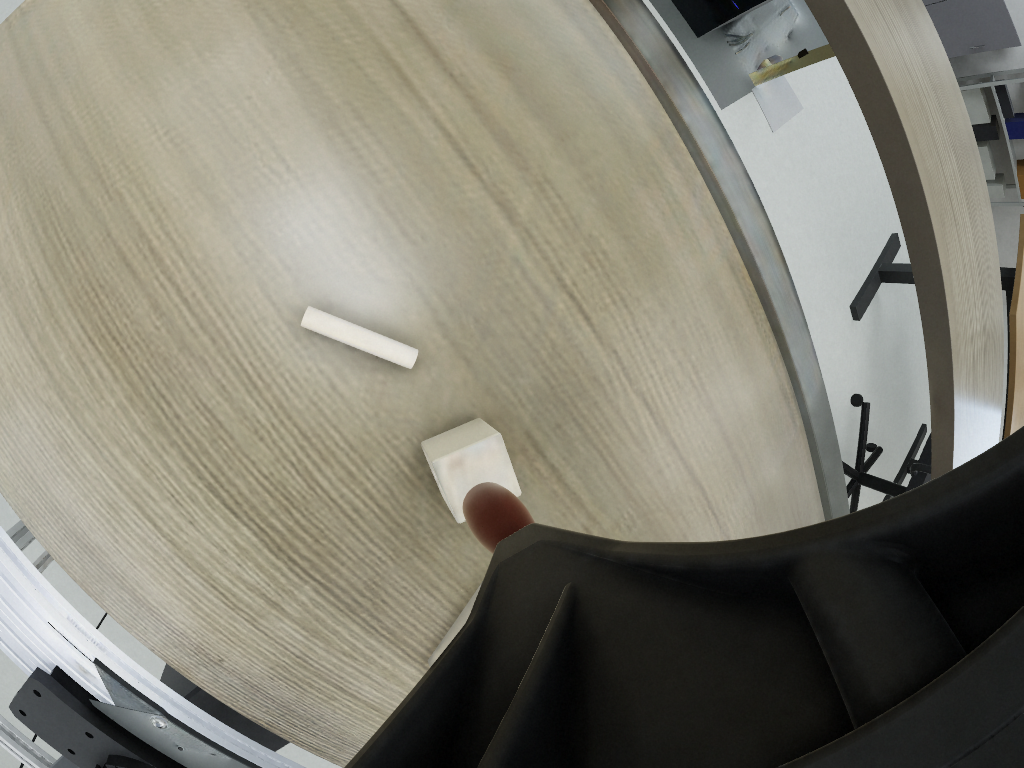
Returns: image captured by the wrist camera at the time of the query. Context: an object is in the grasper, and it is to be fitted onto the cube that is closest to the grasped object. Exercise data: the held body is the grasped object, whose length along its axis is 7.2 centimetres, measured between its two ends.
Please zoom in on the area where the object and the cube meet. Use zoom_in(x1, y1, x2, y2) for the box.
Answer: zoom_in(390, 400, 560, 570)
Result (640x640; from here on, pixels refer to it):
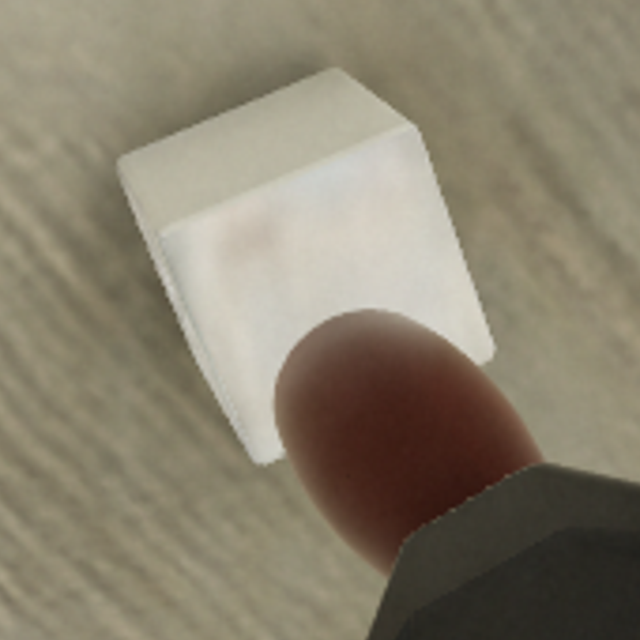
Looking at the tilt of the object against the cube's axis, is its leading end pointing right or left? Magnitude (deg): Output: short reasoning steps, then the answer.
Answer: Leading end at (363, 395)
20 mm back along its center line: (421, 468)
If it were straight, that would be at (435, 489)
The difference has a component of 13.4 px left
At about 11.42 px/mm, that's 13.4 / 11.42 = 1.2 mm
Its rear end leans asin(1.2 / 20) = 3° that way, so its leading end points right
Answer: 3° right
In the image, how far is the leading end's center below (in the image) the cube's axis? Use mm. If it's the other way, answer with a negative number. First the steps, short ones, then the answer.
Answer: Leading end at (363, 395), cube at (337, 303)
Gap along the axis ≈ 17.8 mm
Pushed straight on, it lands at (311, 327)
Its miss has a component of 20.5 px down in the image
Scale that way ≈ 8.86 px/mm
Offset = 20.5 / 8.86 = 2.3 mm
Answer: 2.3
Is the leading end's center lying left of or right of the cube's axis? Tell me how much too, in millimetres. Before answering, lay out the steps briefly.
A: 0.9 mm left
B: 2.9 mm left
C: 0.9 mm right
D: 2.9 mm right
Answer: Leading end at (363, 395), cube at (337, 303)
Gap along the axis ≈ 17.8 mm
Pushed straight on, it lands at (311, 327)
Its miss has a component of 27.2 px left
Scale that way ≈ 9.33 px/mm
Offset = 27.2 / 9.33 = 2.9 mm
Answer: B
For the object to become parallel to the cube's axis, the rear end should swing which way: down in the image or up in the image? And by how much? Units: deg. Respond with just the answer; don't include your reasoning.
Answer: 6° down
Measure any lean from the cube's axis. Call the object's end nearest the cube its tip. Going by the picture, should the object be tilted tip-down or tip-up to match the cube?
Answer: tip-up
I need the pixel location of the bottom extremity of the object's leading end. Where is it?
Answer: (367, 482)
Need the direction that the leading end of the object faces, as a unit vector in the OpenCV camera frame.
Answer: [-0.29, -0.05, 0.95]
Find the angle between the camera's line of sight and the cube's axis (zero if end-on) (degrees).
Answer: 27
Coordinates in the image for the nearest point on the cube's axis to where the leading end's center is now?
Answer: (392, 369)
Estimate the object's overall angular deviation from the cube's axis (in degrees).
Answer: 7
